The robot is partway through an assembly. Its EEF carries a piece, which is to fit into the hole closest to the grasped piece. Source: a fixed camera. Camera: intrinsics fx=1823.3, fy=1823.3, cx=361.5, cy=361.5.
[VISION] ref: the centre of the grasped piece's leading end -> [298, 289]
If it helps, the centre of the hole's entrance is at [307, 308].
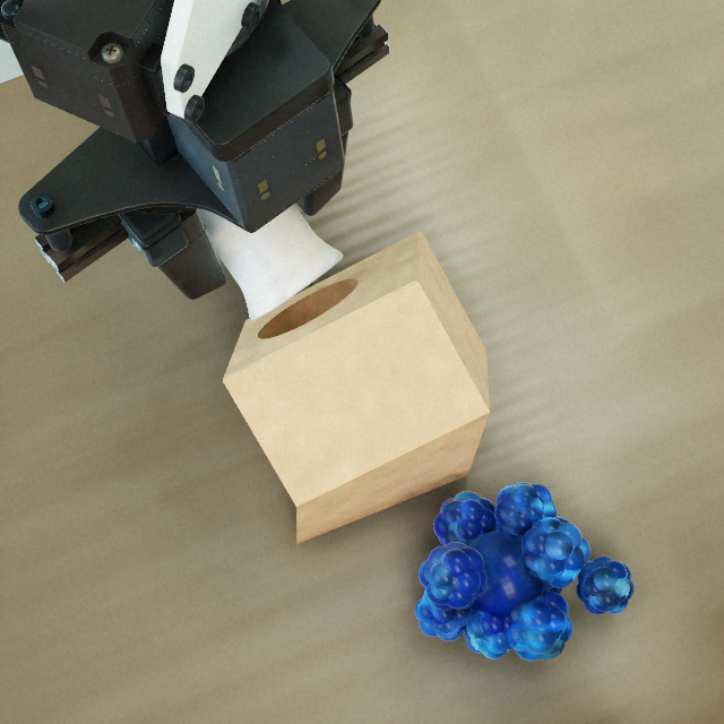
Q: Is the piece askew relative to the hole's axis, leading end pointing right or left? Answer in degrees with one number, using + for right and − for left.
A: 6
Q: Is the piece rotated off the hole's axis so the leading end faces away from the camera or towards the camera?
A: Towards
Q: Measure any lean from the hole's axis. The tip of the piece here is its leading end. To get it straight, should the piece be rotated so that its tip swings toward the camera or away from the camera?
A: Away from the camera
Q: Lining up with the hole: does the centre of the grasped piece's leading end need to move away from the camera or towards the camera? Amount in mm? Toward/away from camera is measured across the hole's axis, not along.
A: 2.0 mm towards
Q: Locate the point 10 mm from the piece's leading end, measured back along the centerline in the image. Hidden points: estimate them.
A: [276, 257]
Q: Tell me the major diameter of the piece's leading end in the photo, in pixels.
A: 112
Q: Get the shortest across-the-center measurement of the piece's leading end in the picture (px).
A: 6
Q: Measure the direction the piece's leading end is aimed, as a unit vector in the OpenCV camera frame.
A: [0.58, 0.81, 0.10]
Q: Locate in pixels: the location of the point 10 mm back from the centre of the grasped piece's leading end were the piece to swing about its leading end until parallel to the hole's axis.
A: [279, 256]
